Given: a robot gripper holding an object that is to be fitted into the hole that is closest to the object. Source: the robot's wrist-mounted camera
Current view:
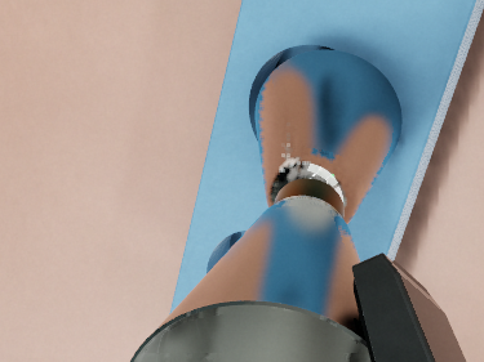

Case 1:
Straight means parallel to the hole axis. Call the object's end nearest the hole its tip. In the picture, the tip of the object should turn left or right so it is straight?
right
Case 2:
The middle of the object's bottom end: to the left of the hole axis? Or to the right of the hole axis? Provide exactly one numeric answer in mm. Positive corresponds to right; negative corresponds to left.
+7.0
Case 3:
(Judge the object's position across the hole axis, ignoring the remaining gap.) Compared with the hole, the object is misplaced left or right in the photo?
Right
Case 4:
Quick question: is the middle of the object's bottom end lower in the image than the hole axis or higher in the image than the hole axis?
higher
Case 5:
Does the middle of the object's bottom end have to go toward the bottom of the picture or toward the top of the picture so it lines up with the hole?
down
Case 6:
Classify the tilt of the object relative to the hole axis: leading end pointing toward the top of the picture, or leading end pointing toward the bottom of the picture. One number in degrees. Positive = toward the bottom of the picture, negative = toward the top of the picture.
-4
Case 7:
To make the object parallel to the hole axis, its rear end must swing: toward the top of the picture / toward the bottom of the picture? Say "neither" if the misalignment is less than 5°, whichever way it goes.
neither
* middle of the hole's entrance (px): (315, 116)
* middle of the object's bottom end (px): (328, 118)
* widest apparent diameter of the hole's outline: 148 px
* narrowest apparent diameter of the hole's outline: 129 px
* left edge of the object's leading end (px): (255, 117)
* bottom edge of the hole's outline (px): (315, 183)
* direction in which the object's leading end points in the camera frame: [0.10, -0.32, 0.94]
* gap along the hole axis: 7.8 mm
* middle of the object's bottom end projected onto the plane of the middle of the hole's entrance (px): (336, 110)
